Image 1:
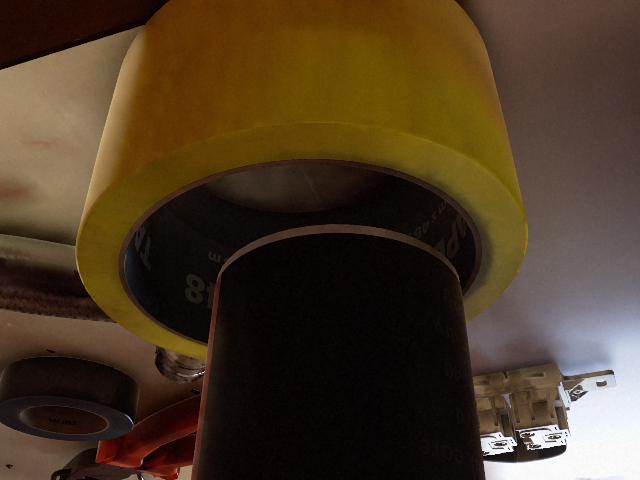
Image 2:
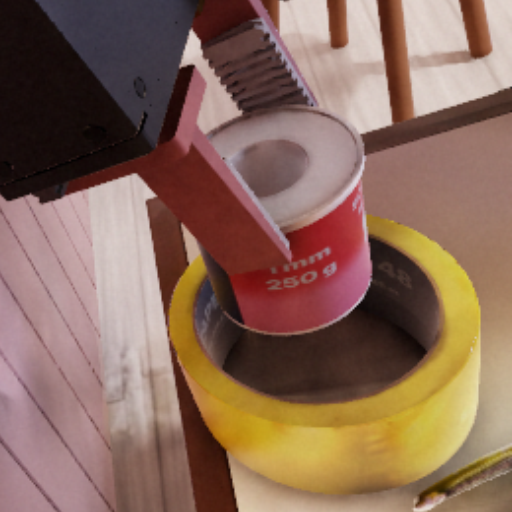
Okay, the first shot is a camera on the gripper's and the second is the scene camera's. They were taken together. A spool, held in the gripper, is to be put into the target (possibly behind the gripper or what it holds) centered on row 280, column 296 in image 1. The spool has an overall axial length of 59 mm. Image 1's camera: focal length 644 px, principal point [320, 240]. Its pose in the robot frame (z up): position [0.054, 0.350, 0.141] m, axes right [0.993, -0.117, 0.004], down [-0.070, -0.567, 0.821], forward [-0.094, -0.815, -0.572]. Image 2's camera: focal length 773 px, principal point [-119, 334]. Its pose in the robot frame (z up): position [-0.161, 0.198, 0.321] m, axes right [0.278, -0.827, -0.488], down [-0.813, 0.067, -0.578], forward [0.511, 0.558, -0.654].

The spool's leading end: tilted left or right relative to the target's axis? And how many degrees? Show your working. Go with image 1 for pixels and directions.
Leading end at [337, 295]
30 mm back along its center line: [337, 435]
If it were straight, that would be at [340, 435]
The difference has a component of 3.2 px left
At about 5.37 px/mm, that's 3.2 / 5.37 = 0.6 mm
Its back end leans asin(0.6 / 30) = 1° that way, so its leading end points right
So: 1° right
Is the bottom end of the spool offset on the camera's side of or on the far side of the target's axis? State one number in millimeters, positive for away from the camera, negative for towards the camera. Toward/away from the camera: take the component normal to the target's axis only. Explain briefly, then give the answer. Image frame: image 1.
Image 1: leading end at [337, 295], target at [296, 280]
Image 2: leading end at [289, 278], target at [306, 309]
Let g be the gap along the axis, d the offset away from image 1's camera, and s the offset to the right in image 1
s ≈ 9.0 mm
In image 1 it looks 3.1 mm out along the axis: 0.85 g + 0.52 d - 0.02 s = 3.1
In image 2 it looks -3.3 mm across the axis (right is positive): 0.96 d + 0.26 s = -3.3
Solving: g = 7.5 mm, d = -5.9 mm
So: -5.9
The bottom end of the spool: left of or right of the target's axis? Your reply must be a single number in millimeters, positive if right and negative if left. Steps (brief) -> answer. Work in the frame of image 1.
Leading end at [337, 295], target at [296, 280]
Gap along the axis ≈ 7.4 mm
Pushed straight in, it lands at [336, 266]
Its miss has a component of 40.4 px right
Scale that way ≈ 4.48 px/mm
Offset = 40.4 / 4.48 = 9.0 mm
So: +9.0
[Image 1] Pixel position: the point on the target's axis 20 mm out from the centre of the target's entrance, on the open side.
[294, 362]
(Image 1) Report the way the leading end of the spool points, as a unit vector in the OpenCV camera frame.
[0.02, -0.82, 0.57]
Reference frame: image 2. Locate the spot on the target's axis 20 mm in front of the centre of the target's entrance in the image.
[299, 275]
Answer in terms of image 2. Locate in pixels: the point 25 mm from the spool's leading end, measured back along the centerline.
[279, 234]
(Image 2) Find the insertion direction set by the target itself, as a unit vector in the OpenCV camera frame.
[0.49, 0.58, 0.65]
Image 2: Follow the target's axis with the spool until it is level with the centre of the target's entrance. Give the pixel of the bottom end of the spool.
[292, 290]
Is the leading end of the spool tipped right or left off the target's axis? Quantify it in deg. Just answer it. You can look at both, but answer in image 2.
0°
